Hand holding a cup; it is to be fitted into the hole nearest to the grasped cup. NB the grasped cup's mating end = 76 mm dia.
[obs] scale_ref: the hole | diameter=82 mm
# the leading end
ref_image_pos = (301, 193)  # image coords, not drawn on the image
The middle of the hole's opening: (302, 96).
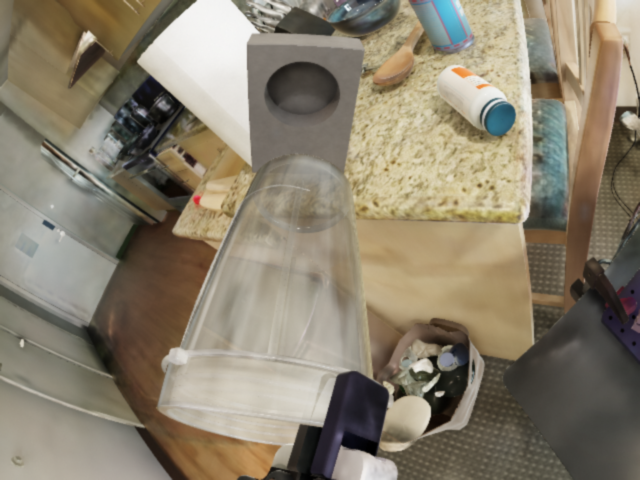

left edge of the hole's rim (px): (264, 96)
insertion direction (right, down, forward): [-0.04, -0.78, 0.63]

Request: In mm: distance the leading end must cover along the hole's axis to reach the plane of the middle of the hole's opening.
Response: Unclear at this size: roughly 141 to 179 mm. A closer look would settle it.
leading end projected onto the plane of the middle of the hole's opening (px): (302, 93)

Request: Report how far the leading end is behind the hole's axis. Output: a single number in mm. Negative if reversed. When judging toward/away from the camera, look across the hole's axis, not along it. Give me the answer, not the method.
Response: -4

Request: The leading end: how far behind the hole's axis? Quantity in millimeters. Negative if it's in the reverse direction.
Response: -4

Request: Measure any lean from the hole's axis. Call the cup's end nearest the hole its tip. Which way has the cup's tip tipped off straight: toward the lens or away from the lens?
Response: Away from the lens, by 2°.

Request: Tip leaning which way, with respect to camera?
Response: Away from the camera.
